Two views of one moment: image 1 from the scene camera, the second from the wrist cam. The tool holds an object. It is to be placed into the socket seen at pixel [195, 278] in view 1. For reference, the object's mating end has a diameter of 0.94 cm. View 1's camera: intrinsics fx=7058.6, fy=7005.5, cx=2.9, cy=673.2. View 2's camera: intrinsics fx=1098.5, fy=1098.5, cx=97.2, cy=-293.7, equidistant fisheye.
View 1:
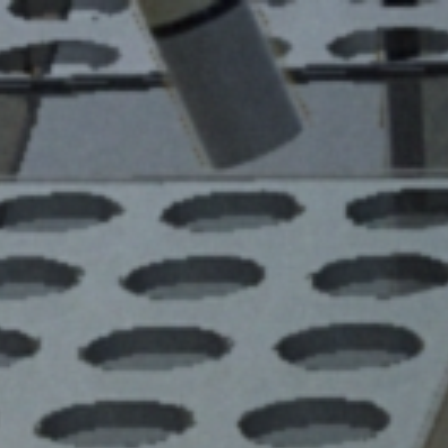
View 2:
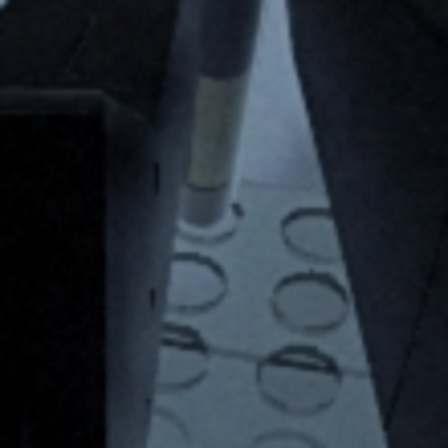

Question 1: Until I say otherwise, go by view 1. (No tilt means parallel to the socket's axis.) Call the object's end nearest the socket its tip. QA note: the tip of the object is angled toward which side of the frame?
Right

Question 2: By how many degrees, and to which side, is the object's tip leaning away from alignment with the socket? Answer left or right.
20.3 degrees, right

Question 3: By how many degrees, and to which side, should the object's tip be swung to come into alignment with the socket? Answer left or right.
20.3 degrees, left

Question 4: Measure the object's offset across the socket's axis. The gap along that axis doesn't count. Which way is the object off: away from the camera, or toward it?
toward

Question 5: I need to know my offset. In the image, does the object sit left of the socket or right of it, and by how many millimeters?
Right of it, 5.8 mm

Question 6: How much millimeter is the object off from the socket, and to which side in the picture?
5.8 mm to the right
